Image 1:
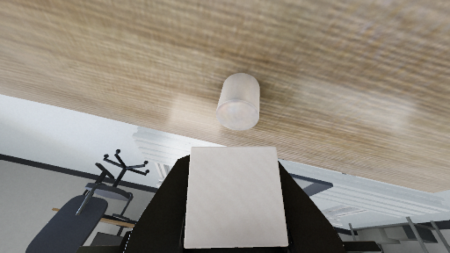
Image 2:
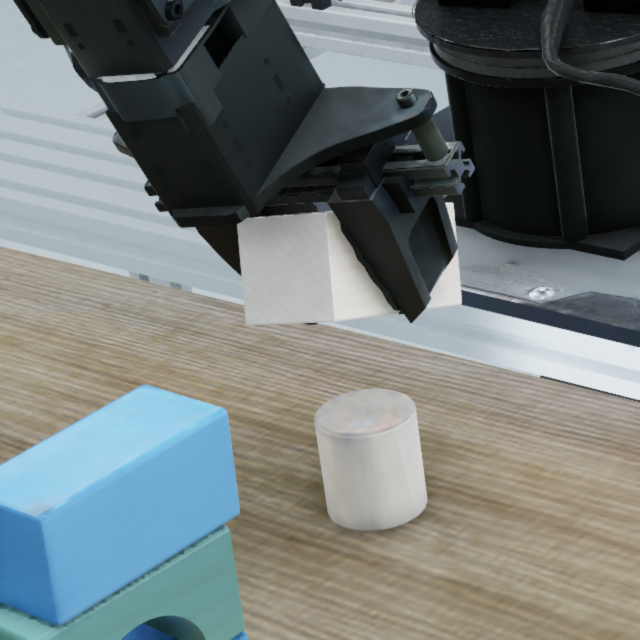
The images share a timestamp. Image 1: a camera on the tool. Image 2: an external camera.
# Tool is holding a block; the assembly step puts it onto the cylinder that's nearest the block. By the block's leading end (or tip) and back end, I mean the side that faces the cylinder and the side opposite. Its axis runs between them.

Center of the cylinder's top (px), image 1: (237, 117)
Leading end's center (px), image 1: (227, 157)
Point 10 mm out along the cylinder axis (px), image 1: (235, 128)
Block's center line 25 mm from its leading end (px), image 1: (228, 210)
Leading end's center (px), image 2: (356, 314)
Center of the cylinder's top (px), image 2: (364, 411)
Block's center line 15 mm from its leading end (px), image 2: (352, 260)
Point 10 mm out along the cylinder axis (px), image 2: (360, 380)
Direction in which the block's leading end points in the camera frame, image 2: [0.07, 1.00, 0.05]
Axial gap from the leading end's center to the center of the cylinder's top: 30.8 mm
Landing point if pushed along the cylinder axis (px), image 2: (369, 413)
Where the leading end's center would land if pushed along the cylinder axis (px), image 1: (234, 116)

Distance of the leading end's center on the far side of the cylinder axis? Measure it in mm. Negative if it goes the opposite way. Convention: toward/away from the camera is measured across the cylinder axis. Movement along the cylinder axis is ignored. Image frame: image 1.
-0.4

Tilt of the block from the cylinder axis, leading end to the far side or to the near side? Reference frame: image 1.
Near side

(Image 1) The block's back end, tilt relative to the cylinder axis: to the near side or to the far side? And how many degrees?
Far side, 21 deg

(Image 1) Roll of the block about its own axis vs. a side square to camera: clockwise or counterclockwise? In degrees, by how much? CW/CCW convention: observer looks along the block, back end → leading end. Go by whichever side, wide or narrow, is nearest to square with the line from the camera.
Clockwise, 4 deg

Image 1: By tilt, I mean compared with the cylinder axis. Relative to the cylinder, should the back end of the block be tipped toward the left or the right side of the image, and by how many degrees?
Toward the left side, 10 degrees

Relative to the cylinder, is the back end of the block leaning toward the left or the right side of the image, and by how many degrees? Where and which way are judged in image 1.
Toward the right side, 10 degrees
